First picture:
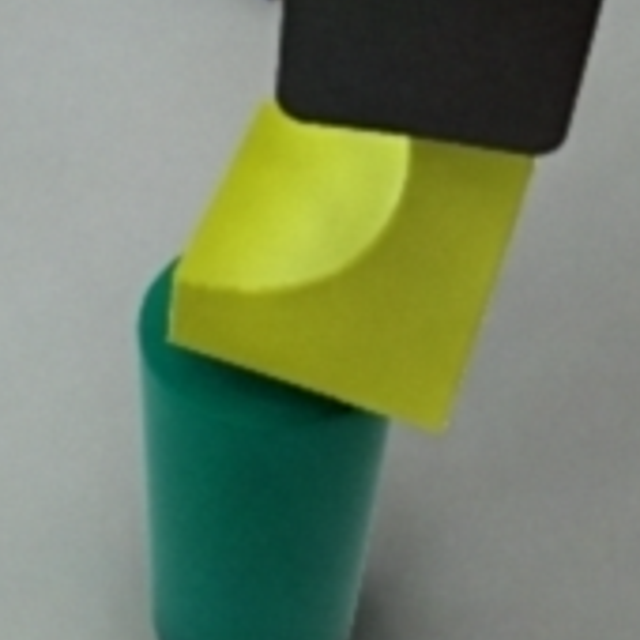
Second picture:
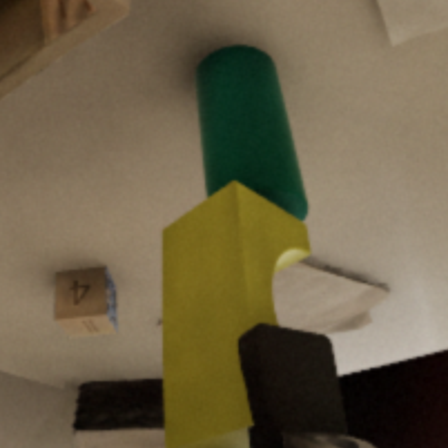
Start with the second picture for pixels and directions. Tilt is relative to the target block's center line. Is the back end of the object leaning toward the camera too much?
Yes
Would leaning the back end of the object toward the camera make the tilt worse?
Yes
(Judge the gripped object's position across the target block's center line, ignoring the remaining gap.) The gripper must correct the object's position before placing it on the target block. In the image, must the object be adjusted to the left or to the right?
To the right
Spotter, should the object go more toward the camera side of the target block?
No
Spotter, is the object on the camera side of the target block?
Yes
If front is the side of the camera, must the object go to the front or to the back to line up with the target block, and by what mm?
To the back, 2.6 mm.
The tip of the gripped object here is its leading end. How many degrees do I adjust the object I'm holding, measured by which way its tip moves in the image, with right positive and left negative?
-2°
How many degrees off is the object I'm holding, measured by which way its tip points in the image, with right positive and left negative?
2°
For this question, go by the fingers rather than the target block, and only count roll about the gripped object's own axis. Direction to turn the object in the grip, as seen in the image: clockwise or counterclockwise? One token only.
counterclockwise
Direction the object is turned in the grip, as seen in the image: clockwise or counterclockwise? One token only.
clockwise
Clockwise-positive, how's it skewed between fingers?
+12°
